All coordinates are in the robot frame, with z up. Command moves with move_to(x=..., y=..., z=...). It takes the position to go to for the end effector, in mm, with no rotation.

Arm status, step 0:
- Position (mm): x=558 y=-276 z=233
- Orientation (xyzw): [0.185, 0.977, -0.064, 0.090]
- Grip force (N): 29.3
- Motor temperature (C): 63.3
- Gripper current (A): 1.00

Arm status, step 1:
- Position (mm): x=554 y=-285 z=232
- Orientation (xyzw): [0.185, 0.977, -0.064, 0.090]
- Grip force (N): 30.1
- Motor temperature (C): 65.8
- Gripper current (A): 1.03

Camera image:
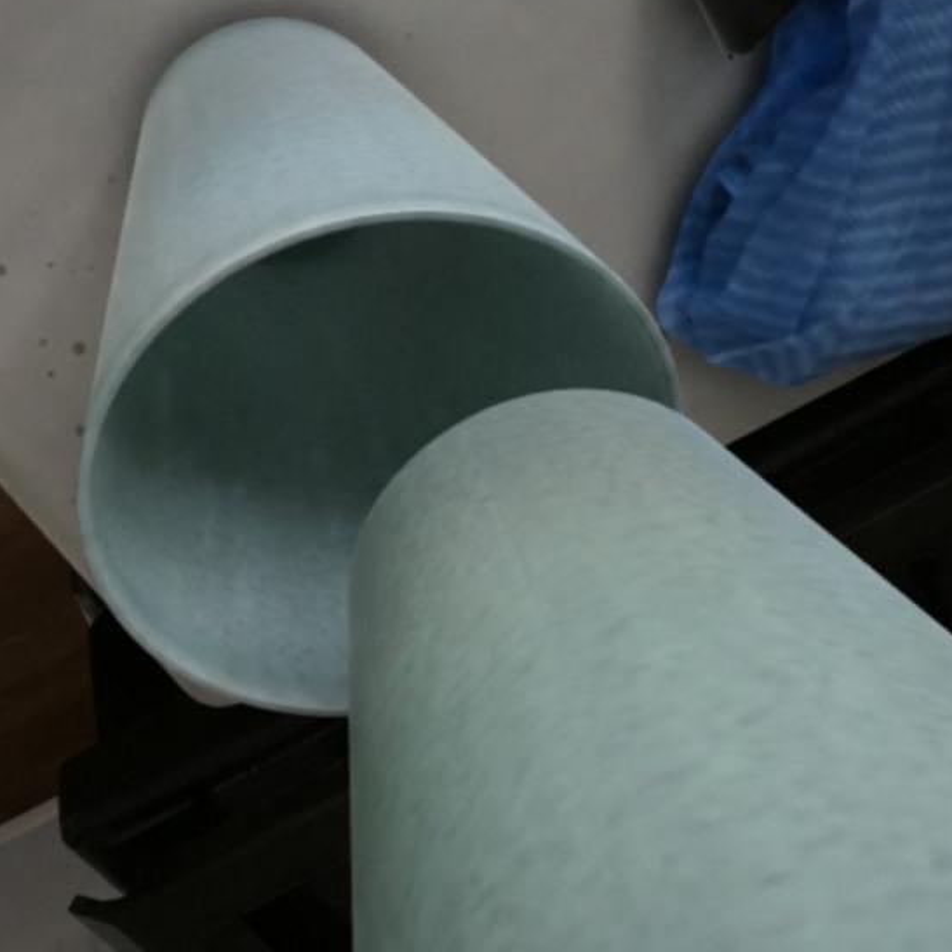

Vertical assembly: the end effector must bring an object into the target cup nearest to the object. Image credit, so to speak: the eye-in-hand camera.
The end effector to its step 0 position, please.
move_to(x=558, y=-276, z=233)
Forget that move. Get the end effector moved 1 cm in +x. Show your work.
Now at x=554 y=-285 z=232
Move by x=10 y=0 z=0
x: 554 + 10 = 564
y: -285 + 0 = -285
z: 232 + 0 = 232
So: move_to(x=564, y=-285, z=232)
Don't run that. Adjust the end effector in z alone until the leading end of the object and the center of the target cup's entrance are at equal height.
move_to(x=554, y=-285, z=211)
